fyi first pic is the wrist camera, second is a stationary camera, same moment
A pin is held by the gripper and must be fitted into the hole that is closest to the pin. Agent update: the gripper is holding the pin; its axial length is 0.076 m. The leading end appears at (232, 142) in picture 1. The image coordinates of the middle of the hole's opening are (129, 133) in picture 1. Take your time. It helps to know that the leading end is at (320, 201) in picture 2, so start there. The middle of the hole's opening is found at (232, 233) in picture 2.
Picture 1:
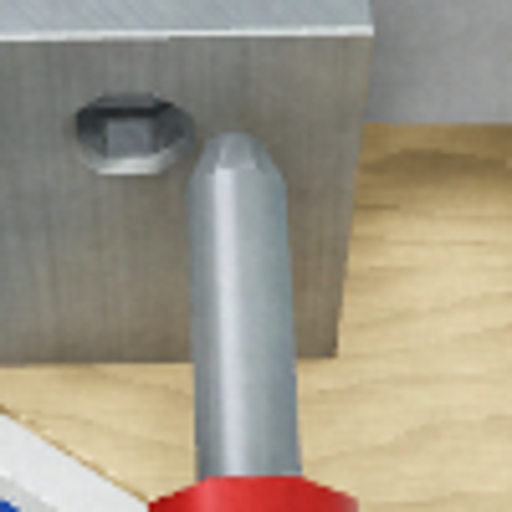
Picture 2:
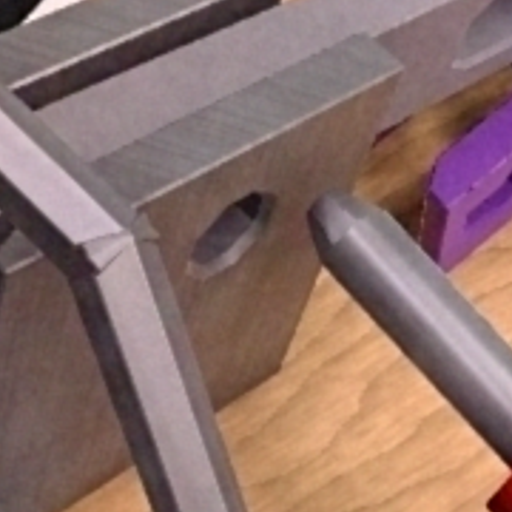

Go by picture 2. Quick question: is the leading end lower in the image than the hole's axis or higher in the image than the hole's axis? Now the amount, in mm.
8 mm higher

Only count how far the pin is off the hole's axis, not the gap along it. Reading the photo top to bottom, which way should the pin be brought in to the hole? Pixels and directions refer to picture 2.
Toward the bottom

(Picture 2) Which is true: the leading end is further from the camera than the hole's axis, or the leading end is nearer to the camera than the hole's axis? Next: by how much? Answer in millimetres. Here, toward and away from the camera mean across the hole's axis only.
3 mm further

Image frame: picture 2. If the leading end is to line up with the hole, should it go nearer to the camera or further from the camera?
Nearer

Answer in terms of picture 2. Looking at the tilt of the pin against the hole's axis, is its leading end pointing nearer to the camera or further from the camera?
Nearer

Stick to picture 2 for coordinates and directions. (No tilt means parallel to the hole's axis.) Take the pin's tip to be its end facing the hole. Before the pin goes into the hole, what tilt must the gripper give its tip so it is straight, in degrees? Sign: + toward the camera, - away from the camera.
-5°

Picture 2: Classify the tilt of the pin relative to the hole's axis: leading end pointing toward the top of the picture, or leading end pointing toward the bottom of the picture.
Up

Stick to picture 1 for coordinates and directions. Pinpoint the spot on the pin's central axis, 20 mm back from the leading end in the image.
(243, 359)

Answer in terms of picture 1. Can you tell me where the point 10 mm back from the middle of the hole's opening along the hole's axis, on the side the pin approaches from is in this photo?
(131, 231)

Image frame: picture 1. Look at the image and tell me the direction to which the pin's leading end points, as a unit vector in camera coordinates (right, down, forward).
[-0.03, -0.85, 0.52]

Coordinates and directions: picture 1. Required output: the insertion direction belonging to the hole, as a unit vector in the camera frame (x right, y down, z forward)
[-0.02, -0.80, 0.60]

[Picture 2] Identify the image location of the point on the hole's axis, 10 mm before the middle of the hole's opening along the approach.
(302, 301)

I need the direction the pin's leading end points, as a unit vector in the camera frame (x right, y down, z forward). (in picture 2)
[-0.68, -0.73, 0.11]

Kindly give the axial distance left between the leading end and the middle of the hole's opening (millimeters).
3

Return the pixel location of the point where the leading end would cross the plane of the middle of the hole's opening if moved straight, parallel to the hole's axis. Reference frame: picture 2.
(299, 182)

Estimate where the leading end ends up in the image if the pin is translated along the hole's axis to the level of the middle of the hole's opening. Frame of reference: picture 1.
(231, 113)

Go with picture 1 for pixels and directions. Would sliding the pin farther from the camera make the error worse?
No

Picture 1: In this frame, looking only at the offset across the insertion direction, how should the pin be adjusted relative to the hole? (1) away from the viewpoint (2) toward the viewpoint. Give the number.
1
